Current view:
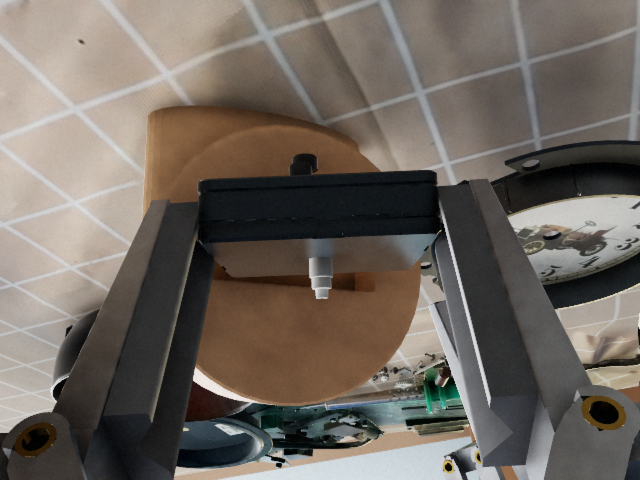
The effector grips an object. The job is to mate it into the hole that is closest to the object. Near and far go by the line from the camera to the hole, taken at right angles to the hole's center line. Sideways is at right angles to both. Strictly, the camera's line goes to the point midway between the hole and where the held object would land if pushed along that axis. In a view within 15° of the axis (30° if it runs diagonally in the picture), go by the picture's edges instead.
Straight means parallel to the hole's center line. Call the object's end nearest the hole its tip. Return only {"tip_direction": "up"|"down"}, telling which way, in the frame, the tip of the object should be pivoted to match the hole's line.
{"tip_direction": "up"}

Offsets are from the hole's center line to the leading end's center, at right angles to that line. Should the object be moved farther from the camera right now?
No

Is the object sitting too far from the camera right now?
Yes

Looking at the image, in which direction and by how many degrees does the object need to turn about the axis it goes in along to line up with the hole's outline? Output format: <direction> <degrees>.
clockwise 4

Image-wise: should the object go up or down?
Up

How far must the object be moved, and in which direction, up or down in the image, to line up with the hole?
1.5 mm up

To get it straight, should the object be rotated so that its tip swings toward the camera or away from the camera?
Toward the camera

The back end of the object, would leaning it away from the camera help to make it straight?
Yes

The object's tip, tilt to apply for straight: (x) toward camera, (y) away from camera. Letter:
x
